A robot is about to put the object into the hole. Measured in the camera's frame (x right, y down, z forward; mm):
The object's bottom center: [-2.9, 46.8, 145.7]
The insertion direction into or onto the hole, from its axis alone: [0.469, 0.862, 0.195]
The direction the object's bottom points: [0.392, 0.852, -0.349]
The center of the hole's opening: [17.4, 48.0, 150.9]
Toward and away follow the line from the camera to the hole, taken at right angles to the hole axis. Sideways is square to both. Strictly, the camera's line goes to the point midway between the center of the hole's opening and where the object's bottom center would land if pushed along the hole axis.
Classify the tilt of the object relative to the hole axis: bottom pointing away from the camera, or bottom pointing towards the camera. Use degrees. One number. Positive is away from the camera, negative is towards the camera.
-31
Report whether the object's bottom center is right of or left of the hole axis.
Left
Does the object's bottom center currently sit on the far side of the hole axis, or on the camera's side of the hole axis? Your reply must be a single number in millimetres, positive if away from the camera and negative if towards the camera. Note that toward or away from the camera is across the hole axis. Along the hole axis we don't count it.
-1
